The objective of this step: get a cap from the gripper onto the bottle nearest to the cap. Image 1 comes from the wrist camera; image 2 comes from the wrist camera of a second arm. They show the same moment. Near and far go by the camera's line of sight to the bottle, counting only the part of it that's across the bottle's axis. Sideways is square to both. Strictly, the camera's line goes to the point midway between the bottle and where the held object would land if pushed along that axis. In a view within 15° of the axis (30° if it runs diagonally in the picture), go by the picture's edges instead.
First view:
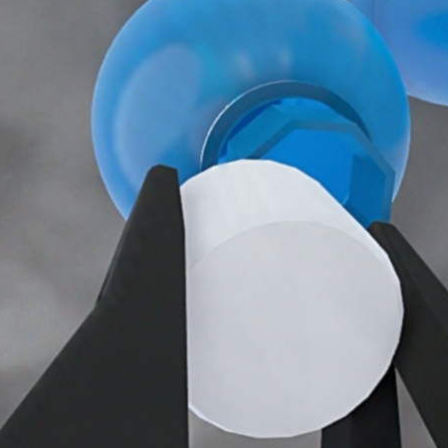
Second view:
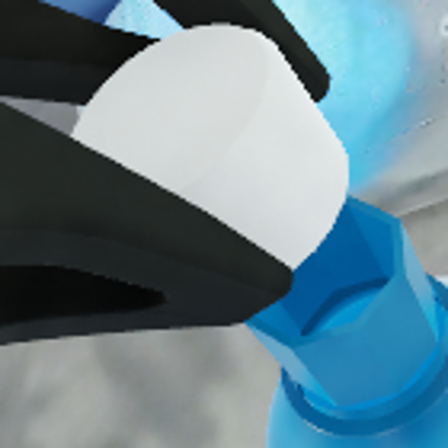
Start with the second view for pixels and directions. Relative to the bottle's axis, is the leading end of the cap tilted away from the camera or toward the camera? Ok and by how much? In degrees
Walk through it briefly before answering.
Leading end at (246, 204)
20 mm back along its center line: (176, 130)
If it were straight, that would be at (186, 118)
The difference has a component of 3.4 px toward the camera
At about 4.58 px/mm, that's 3.4 / 4.58 = 0.7 mm
Its tail end leans asin(0.7 / 20) = 2° that way, so its leading end points away from the camera
So: Away, 2 degrees
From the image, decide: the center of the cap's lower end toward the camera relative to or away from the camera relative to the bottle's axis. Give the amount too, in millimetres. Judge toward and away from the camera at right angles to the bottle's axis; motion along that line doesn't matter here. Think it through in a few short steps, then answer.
The second view: leading end at (246, 204), bottle at (321, 268)
The first view: leading end at (247, 261), bottle at (315, 198)
Let g be the gap along the axis, d the offset away from the second view's camera, and s the offset to the right in the second view
s ≈ -3.7 mm
In the second view it looks 14.1 mm out along the axis: 0.63 g + 0.77 d + 0.02 s = 14.1
In the first view it looks -13.5 mm across the axis (right is positive): -0.92 d + 0.4 s = -13.5
Solving: g = 6.5 mm, d = 13.1 mm
So: Away, 13.1 mm
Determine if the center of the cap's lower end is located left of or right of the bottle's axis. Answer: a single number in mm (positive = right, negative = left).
-3.7
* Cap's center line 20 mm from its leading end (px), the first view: (277, 319)
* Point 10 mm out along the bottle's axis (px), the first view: (329, 214)
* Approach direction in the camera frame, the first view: [-0.07, -0.21, 0.97]
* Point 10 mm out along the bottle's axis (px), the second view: (296, 229)
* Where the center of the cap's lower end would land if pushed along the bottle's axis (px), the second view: (263, 228)
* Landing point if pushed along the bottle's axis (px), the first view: (242, 249)
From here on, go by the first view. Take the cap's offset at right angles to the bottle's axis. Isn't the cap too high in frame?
No
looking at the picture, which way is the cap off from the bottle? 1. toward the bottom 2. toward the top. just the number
1
